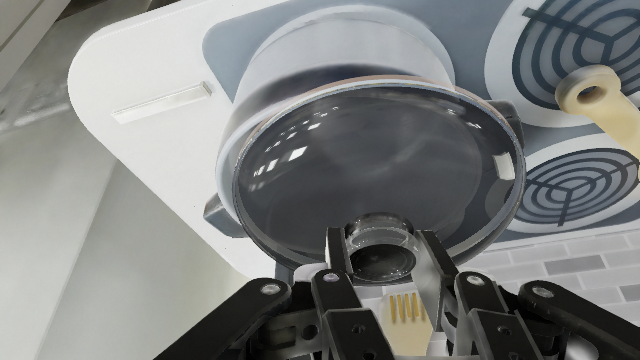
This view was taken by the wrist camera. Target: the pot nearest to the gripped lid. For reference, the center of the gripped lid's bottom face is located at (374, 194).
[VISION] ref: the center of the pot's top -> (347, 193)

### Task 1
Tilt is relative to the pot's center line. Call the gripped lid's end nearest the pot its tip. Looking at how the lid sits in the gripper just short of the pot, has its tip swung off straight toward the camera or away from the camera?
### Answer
Its tip has swung 5° away from the camera.
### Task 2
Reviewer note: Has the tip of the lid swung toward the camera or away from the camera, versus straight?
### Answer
The tip has swung 5° away from the camera.
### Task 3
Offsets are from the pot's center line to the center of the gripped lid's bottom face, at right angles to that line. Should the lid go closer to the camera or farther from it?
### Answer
Farther
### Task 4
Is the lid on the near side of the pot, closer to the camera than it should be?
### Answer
Yes
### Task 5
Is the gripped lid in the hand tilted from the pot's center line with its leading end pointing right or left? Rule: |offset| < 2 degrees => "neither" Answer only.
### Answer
neither
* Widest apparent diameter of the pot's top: 267 px
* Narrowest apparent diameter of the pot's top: 163 px
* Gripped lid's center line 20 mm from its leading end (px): (377, 231)
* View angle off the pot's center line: 54 degrees
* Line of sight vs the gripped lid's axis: 50 degrees
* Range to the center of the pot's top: 19.8 cm
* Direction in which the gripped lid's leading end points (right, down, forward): [0.01, -0.73, 0.68]
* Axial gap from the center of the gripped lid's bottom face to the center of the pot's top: 8.1 mm
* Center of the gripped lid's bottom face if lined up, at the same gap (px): (348, 207)
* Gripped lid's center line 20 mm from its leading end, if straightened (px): (378, 233)
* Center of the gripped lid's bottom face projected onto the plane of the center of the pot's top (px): (372, 180)
